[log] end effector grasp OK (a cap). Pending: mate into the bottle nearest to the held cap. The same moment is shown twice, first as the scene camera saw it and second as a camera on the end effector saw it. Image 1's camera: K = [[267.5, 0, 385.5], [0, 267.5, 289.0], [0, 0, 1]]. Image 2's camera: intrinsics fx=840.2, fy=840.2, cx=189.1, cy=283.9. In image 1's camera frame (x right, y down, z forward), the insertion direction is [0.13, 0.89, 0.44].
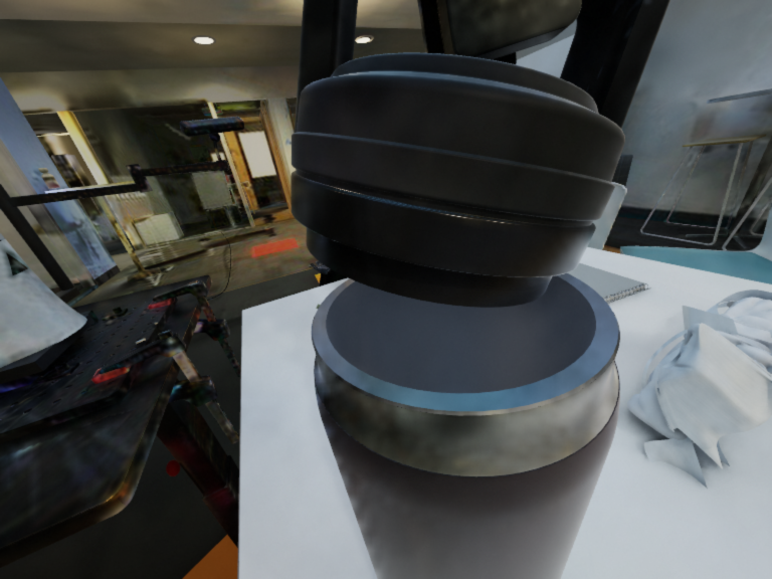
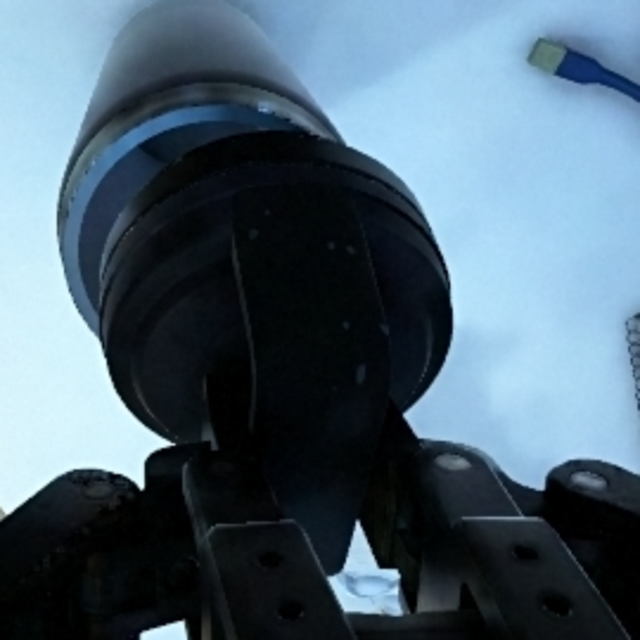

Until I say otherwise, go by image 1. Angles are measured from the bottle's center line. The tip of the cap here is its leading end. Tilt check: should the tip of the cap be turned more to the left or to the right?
right

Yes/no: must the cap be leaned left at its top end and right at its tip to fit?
yes

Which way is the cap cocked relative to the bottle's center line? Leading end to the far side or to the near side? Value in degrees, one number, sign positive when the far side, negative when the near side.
-3

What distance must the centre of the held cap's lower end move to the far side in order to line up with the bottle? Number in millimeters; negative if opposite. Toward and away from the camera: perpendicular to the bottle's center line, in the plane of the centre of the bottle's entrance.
-10

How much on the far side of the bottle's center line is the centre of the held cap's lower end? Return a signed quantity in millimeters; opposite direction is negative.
10
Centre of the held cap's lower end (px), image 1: (423, 250)
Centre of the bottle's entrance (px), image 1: (445, 297)
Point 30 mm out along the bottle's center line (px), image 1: (441, 189)
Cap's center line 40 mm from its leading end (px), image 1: (457, 94)
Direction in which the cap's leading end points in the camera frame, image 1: [-0.15, 0.89, 0.43]
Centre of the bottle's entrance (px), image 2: (215, 256)
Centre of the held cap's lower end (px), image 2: (261, 256)
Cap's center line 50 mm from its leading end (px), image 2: (290, 416)
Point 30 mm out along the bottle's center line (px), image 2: (223, 308)
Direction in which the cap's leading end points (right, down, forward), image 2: [-0.05, -0.65, 0.76]
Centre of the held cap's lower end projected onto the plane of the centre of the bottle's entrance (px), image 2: (256, 238)
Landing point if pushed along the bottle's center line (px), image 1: (425, 284)

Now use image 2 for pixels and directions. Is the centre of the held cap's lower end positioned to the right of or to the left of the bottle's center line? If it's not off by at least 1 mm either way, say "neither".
Right

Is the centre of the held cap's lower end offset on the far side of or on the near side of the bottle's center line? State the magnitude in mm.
Near side, 2 mm
